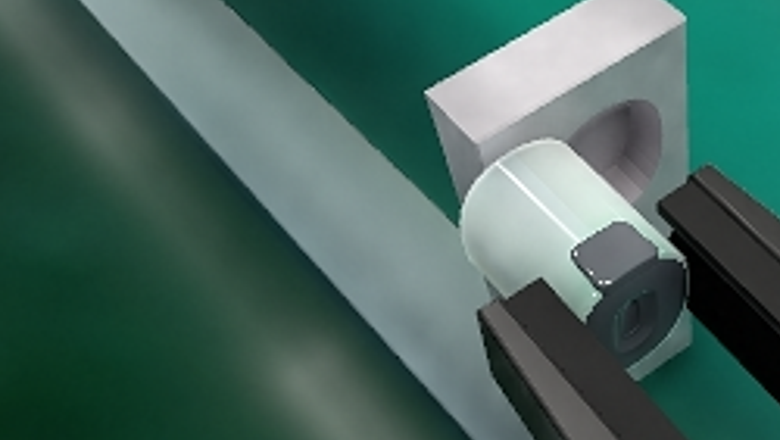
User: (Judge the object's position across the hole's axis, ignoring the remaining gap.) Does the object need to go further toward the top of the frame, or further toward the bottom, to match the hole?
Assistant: Further toward the top
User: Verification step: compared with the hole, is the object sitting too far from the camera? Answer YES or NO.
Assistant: NO
